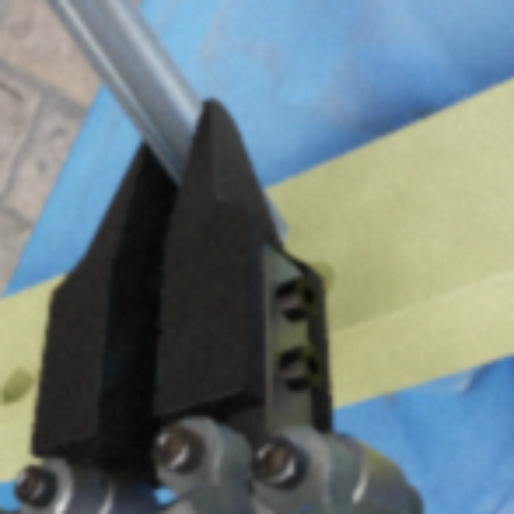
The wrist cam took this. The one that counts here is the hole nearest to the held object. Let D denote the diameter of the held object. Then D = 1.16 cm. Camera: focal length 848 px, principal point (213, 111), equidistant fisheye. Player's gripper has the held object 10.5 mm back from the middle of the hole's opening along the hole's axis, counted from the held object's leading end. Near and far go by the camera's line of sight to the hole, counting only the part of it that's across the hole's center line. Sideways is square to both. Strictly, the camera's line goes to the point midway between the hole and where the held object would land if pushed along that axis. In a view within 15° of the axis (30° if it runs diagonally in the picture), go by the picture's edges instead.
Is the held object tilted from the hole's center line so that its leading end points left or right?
left
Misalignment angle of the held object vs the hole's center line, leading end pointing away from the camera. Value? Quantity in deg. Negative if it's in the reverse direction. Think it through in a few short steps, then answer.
Leading end at (259, 243)
30 mm back along its center line: (162, 105)
If it were straight, that would be at (154, 120)
The difference has a component of 7.7 px away from the camera
At about 2.13 px/mm, that's 7.7 / 2.13 = 3.6 mm
Its back end leans asin(3.6 / 30) = 7° that way, so its leading end points toward the camera
=> -7
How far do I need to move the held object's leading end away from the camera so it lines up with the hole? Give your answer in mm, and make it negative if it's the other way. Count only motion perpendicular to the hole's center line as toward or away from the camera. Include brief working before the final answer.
Leading end at (259, 243), hole at (300, 290)
Gap along the axis ≈ 10.5 mm
Pushed straight in, it lands at (292, 280)
Its miss has a component of 13.3 px away from the camera
Scale that way ≈ 3.2 px/mm
Offset = 13.3 / 3.2 = 4.2 mm
=> -4.2
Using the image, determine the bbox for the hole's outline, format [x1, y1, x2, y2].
[267, 260, 334, 322]
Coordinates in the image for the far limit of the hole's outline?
(286, 274)
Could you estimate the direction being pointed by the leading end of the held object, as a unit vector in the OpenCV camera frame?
[0.54, 0.80, 0.26]
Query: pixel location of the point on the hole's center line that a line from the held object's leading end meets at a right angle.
(267, 253)
